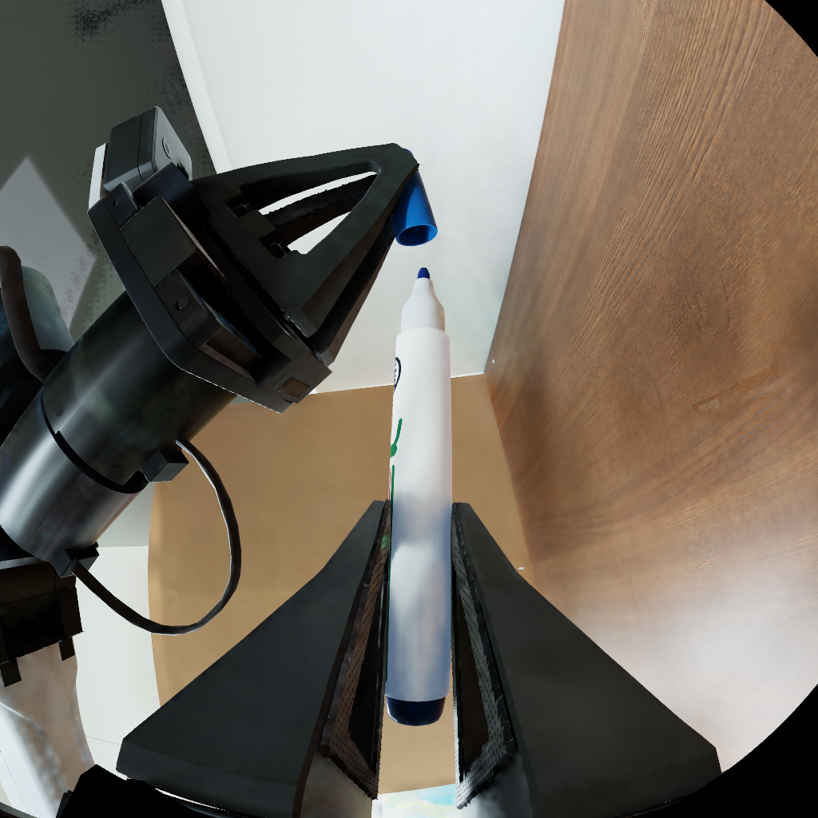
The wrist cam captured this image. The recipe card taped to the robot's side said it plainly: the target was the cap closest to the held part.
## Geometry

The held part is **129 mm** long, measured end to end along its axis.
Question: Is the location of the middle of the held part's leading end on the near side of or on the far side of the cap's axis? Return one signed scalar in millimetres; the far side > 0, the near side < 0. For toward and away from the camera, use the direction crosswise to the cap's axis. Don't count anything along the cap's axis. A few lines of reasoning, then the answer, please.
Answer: Leading end at (423, 268), cap at (417, 235)
Gap along the axis ≈ 17.6 mm
Pushed straight in, it lands at (412, 224)
Its miss has a component of 12.1 px to the near side
Scale that way ≈ 1.44 px/mm
Offset = 12.1 / 1.44 = 8.4 mm
Answer: -8.4

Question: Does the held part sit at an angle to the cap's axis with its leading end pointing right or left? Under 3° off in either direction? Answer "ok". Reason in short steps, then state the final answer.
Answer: Leading end at (423, 268)
50 mm back along its center line: (421, 412)
If it were straight, that would be at (460, 419)
The difference has a component of 34.0 px left
At about 3.56 px/mm, that's 34.0 / 3.56 = 9.6 mm
Its tail end leans asin(9.6 / 50) = 11° that way, so its leading end points right
Answer: Right

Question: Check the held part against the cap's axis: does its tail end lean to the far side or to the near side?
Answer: Near side
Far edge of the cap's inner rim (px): (419, 244)
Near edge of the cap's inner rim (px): (414, 226)
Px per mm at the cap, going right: 2.8
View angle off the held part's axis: 49°
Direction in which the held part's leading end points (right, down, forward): [0.03, -0.93, 0.37]
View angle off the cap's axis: 60°
